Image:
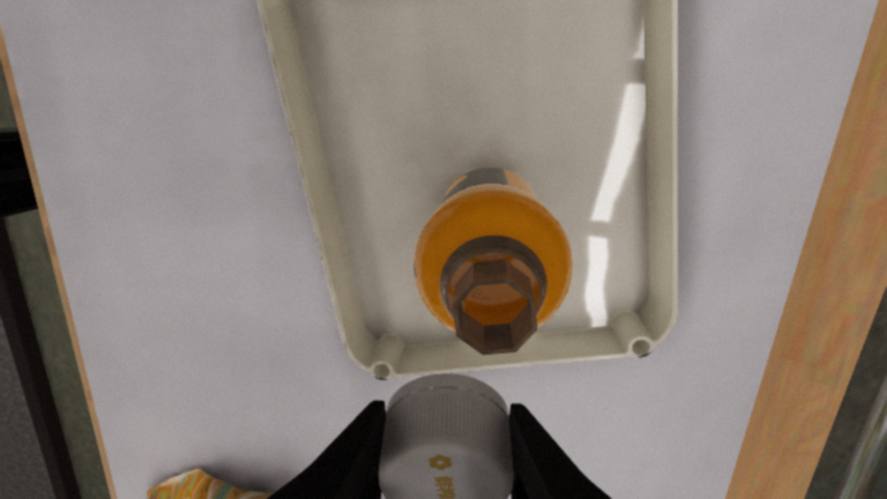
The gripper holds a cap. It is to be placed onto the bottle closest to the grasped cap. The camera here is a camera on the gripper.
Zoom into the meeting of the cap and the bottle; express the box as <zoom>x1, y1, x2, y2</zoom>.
<zoom>270, 129, 640, 499</zoom>
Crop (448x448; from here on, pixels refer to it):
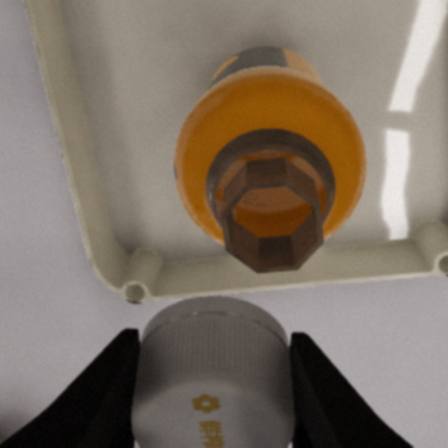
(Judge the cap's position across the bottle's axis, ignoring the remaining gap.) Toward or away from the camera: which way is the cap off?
Away from the camera
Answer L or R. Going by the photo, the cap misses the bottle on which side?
L
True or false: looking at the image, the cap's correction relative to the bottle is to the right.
True
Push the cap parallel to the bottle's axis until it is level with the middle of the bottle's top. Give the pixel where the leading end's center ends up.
[221, 284]
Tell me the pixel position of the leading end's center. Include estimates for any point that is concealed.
[214, 347]
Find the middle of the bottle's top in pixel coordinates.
[272, 228]
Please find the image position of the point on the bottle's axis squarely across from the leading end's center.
[275, 283]
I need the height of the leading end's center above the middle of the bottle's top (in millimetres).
24.0
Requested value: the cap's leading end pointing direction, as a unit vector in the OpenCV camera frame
[0.03, -0.52, 0.86]
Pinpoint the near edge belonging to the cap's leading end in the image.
[215, 294]
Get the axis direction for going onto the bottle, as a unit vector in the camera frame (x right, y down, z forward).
[0.08, -0.31, 0.95]
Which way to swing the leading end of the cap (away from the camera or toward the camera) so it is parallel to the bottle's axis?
away
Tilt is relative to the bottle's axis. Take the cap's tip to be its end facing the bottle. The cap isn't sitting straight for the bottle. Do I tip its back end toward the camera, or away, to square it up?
Toward
